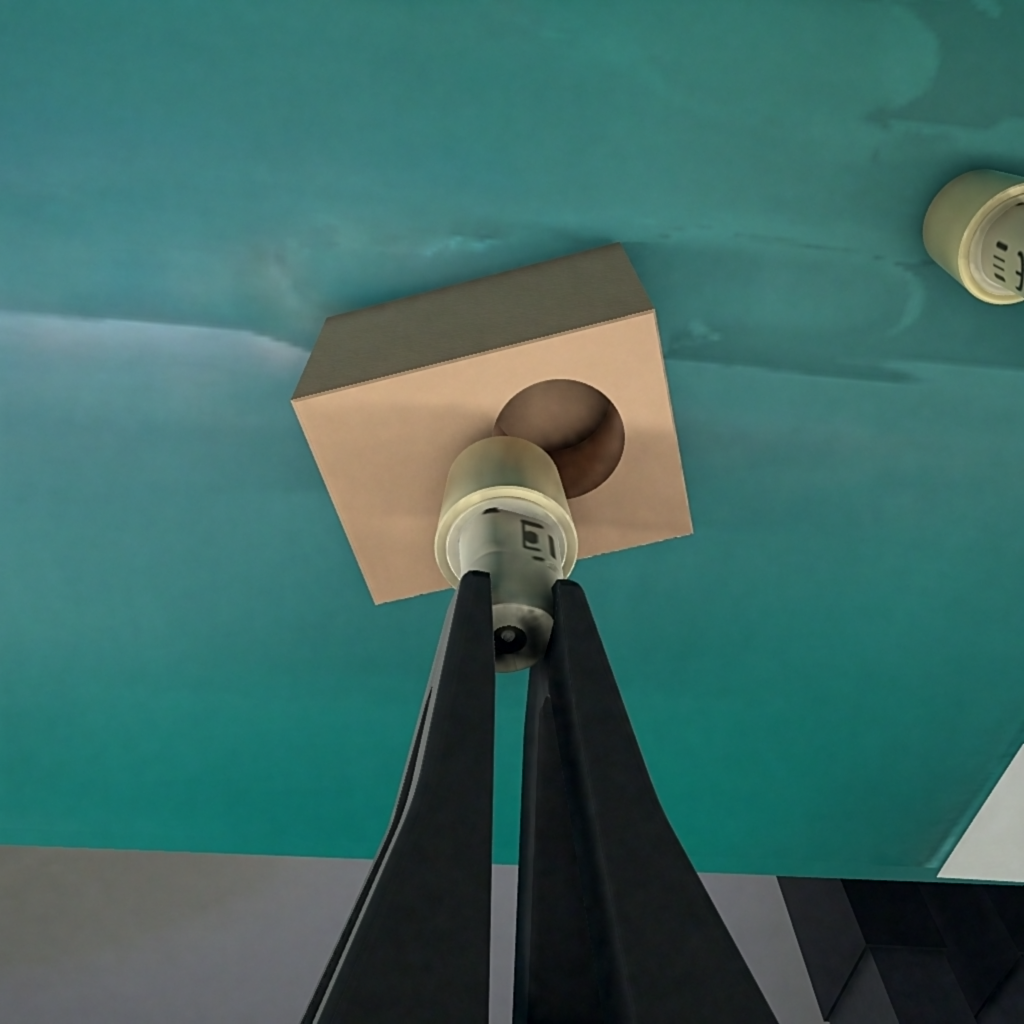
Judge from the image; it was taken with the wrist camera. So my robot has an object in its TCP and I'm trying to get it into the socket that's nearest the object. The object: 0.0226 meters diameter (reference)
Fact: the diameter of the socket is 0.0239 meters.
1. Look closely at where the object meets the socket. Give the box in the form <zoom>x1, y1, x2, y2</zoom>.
<zoom>310, 300, 750, 740</zoom>
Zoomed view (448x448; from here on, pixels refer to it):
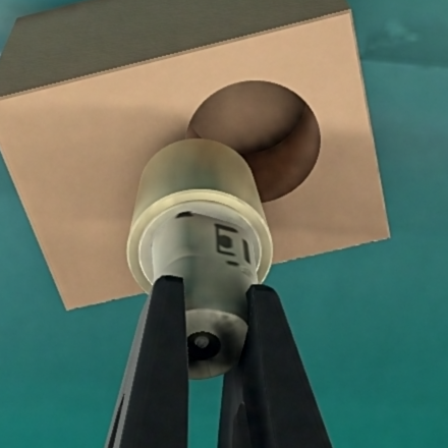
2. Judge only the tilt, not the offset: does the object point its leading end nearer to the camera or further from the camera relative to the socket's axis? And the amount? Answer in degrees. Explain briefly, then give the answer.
Leading end at (197,190)
30 mm back along its center line: (201,296)
If it were straight, that would be at (202,294)
The difference has a component of 1.7 px further from the camera
At about 5.71 px/mm, that's 1.7 / 5.71 = 0.3 mm
Its tail end leans asin(0.3 / 30) = 1° that way, so its leading end points nearer to the camera
So: Nearer, 1 degree
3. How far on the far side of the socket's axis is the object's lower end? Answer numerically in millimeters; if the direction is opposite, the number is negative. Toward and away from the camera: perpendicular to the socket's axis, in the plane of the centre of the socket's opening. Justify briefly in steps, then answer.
Leading end at (197,190), socket at (253,144)
Gap along the axis ≈ 6.6 mm
Pushed straight in, it lands at (196,171)
Its miss has a component of 20.9 px further from the camera
Scale that way ≈ 5.07 px/mm
Offset = 20.9 / 5.07 = 4.1 mm
So: 4.1
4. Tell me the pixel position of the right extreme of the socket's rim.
(321,137)
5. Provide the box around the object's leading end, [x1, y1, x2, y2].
[139, 137, 254, 239]
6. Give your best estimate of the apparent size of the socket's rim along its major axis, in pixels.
136 px
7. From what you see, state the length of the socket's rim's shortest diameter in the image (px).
122 px
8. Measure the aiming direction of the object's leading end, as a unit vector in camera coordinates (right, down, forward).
[-0.03, -0.53, 0.85]
